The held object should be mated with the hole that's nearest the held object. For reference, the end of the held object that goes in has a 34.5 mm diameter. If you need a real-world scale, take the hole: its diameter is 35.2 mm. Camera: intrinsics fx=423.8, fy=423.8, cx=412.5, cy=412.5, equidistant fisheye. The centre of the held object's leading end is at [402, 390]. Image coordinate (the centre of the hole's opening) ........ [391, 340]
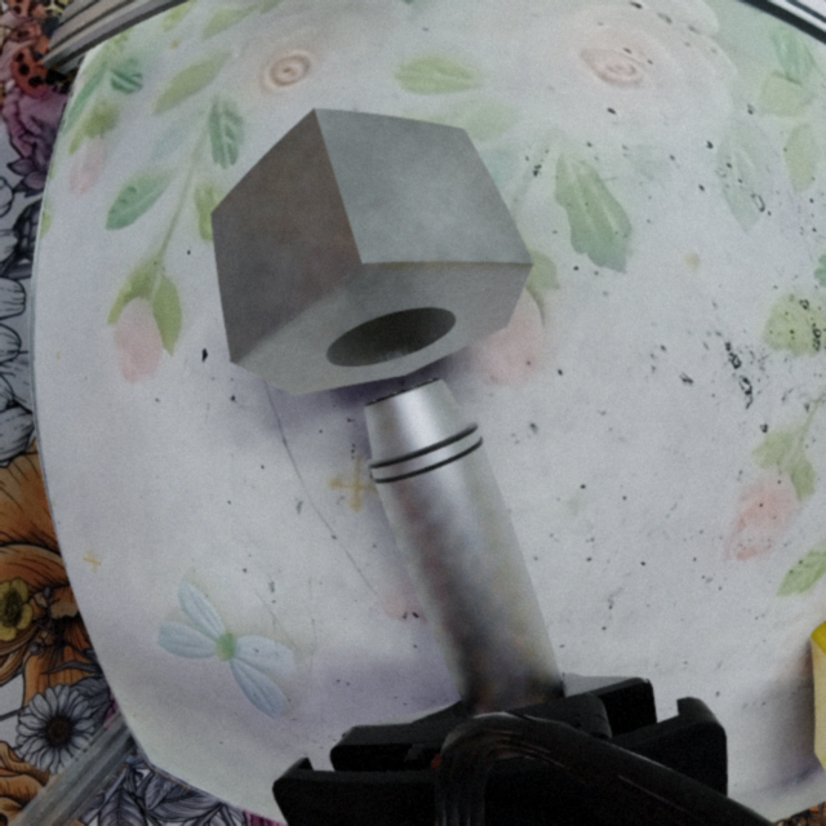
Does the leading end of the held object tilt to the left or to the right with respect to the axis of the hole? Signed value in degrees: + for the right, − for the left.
-3
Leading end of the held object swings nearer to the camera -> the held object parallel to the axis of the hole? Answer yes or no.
no
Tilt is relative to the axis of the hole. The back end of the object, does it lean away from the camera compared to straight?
Yes
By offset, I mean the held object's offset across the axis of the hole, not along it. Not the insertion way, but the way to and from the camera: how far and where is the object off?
14.6 mm too far from the camera
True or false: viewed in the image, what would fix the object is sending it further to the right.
True
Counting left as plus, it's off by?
1.5 mm
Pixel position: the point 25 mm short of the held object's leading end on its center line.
[431, 470]
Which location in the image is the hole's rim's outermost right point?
[455, 320]
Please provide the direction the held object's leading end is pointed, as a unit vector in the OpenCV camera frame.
[-0.34, -0.94, -0.05]
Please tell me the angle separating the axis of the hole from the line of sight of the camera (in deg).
71°
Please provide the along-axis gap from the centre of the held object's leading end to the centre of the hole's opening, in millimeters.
10.6 mm
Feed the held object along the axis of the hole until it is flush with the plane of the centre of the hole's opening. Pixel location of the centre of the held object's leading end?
[391, 357]
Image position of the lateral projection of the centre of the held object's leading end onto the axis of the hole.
[403, 377]
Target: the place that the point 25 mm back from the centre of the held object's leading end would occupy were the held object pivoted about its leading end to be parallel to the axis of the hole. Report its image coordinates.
[428, 473]
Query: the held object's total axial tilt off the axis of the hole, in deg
12°
